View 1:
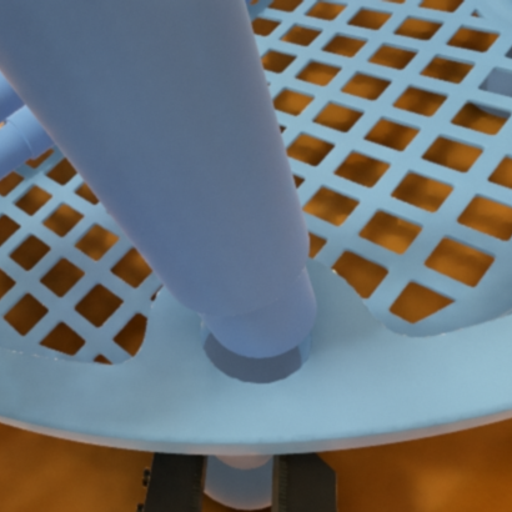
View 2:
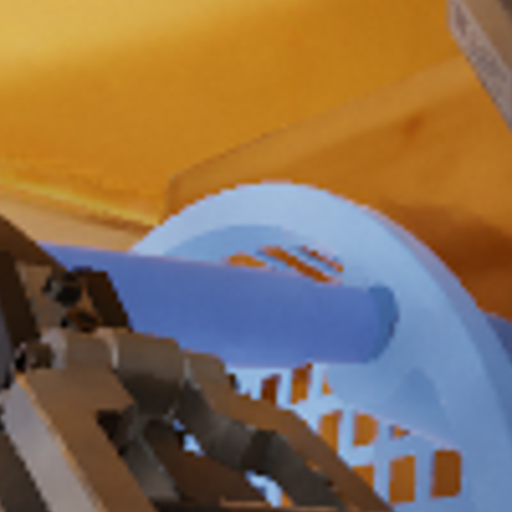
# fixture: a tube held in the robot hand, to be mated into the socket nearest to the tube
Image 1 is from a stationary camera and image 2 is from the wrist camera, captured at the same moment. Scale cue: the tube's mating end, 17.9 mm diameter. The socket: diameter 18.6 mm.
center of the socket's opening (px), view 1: [253, 332]
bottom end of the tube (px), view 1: [260, 312]
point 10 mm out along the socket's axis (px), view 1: [256, 307]
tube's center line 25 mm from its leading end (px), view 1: [220, 233]
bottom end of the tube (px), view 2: [353, 325]
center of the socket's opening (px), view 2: [371, 323]
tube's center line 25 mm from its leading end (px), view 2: [272, 318]
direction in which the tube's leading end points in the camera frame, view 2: [0.67, 0.16, 0.72]
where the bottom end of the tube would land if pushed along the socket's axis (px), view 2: [364, 328]
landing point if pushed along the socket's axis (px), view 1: [259, 320]
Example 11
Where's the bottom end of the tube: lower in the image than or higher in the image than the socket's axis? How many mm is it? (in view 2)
2 mm lower
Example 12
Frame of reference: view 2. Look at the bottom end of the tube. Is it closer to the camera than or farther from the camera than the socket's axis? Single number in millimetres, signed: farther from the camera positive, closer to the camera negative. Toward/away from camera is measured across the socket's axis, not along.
2
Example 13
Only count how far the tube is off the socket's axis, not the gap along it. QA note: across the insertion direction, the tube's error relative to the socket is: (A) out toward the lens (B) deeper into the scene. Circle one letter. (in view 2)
B
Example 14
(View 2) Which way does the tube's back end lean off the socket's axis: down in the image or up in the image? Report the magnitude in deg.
9 deg down
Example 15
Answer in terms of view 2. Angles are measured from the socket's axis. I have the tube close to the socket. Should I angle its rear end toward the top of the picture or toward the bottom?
Top
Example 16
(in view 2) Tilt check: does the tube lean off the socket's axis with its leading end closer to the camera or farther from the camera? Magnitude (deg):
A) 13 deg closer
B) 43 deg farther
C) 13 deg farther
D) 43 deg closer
C
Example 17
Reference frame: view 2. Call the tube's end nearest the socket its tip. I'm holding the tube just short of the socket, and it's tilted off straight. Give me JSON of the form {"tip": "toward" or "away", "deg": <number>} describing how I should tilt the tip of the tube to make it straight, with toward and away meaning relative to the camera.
{"tip": "toward", "deg": 13}
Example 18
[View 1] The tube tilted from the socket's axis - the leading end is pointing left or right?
right
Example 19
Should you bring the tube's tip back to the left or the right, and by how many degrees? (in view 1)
The left, 16°
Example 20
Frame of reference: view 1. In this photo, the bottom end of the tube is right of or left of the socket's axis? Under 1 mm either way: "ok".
ok
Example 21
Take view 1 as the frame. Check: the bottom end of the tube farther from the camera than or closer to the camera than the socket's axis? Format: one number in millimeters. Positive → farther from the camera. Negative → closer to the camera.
3
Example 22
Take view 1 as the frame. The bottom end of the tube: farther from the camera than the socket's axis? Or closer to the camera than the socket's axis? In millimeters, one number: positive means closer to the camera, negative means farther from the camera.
-3
